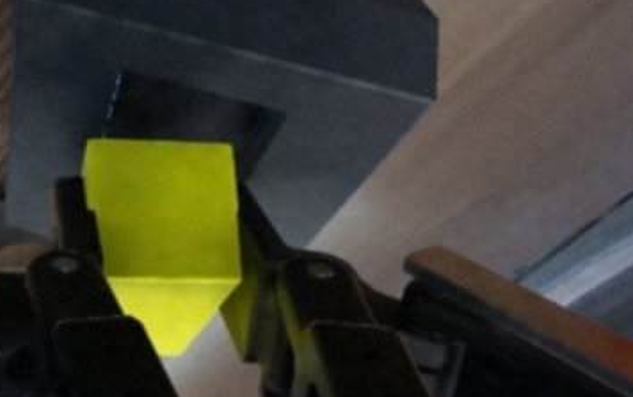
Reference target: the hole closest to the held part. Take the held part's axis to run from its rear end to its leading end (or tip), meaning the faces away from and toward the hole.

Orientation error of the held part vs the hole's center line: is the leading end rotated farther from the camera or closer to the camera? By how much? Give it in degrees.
4° closer

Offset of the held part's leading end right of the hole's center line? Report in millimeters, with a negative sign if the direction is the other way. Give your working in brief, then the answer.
Leading end at [137, 200], hole at [170, 169]
Gap along the axis ≈ 9.9 mm
Pushed straight in, it lands at [146, 165]
Its miss has a component of 25.1 px left
Scale that way ≈ 4.24 px/mm
Offset = 25.1 / 4.24 = 5.9 mm
Answer: -5.9

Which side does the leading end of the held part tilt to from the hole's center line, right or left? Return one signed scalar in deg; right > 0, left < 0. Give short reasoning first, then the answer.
Leading end at [137, 200]
20 mm back along its center line: [141, 283]
If it were straight, that would be at [119, 278]
The difference has a component of 22.4 px right
At about 4.55 px/mm, that's 22.4 / 4.55 = 4.9 mm
Its rear end leans asin(4.9 / 20) = 14° that way, so its leading end points left
Answer: -14

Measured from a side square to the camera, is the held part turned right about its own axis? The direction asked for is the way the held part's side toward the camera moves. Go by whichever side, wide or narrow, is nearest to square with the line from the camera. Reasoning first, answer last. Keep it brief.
Across its leading end, its midline runs from [75, 199] to [199, 202]
Square to the camera, that would run from [75, 203] to [201, 198]
So it's rolled about 10° right
Answer: yes

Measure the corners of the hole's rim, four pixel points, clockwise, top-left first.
[121, 68], [289, 112], [207, 245], [83, 211]

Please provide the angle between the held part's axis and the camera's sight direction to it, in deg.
66

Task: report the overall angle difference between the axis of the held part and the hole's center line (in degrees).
15
